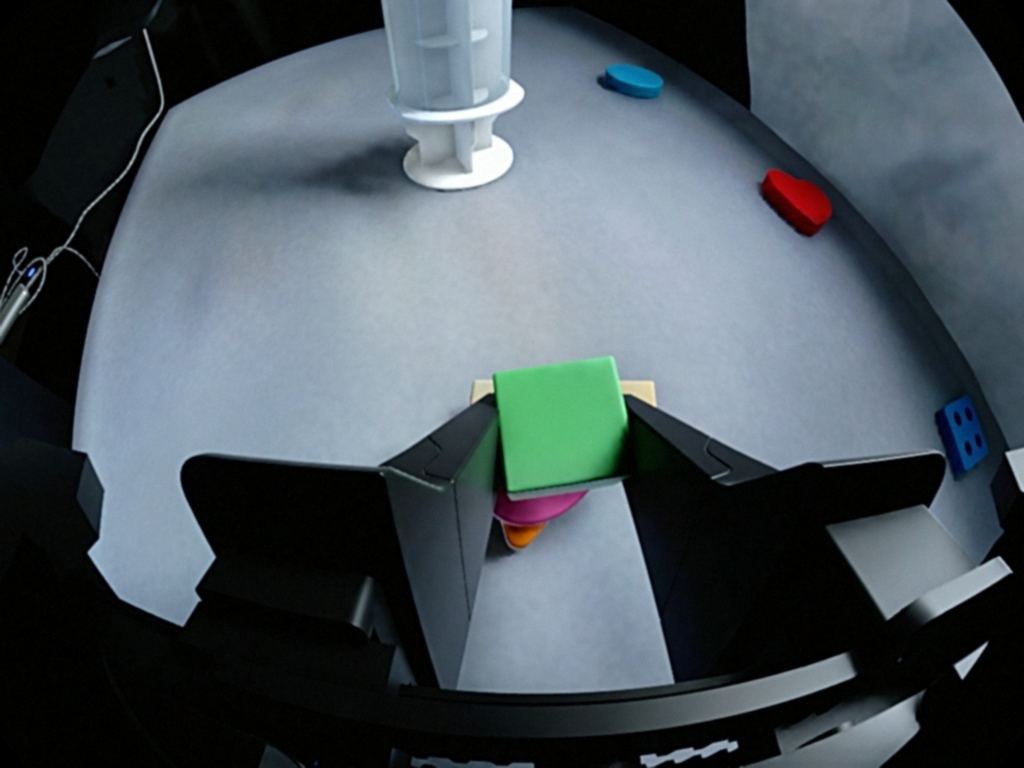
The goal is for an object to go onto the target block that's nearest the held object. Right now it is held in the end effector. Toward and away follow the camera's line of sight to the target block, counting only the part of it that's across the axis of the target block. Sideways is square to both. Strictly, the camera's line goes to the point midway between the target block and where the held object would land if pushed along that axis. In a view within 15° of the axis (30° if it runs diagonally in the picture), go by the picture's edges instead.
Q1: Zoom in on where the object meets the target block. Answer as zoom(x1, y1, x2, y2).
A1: zoom(310, 260, 720, 670)
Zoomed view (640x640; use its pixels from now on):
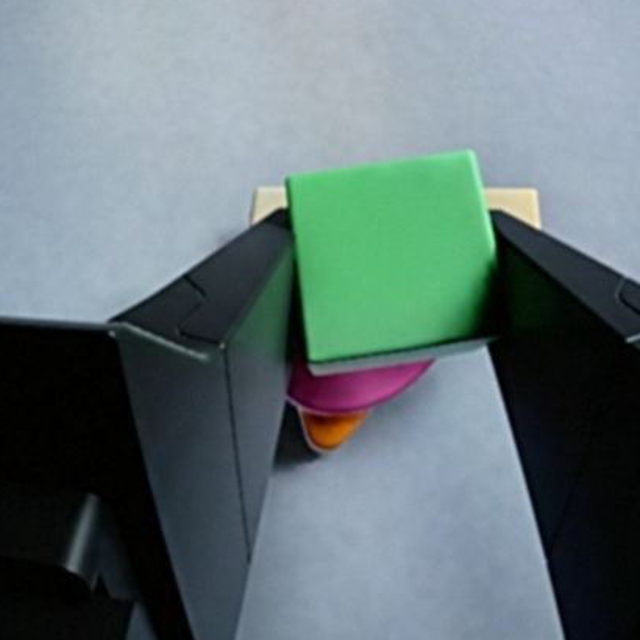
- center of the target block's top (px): (398, 238)
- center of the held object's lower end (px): (383, 288)
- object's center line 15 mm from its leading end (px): (389, 269)
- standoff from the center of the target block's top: 4 mm
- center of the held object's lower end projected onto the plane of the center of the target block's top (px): (381, 294)
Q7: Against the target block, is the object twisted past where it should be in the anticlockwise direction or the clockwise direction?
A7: anticlockwise
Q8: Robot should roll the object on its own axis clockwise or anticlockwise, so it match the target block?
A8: clockwise
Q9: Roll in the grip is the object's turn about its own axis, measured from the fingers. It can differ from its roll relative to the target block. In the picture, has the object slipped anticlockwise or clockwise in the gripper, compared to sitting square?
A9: anticlockwise
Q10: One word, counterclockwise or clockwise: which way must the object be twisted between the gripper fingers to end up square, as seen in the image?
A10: clockwise
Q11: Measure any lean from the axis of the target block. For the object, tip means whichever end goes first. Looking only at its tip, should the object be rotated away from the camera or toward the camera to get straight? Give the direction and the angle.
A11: Toward the camera, 8°
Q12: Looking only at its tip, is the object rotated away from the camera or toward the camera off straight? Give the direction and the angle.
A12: Away from the camera, 8°
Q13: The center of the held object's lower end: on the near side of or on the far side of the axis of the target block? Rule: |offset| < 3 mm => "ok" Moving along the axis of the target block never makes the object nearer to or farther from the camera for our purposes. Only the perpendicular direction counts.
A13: near side
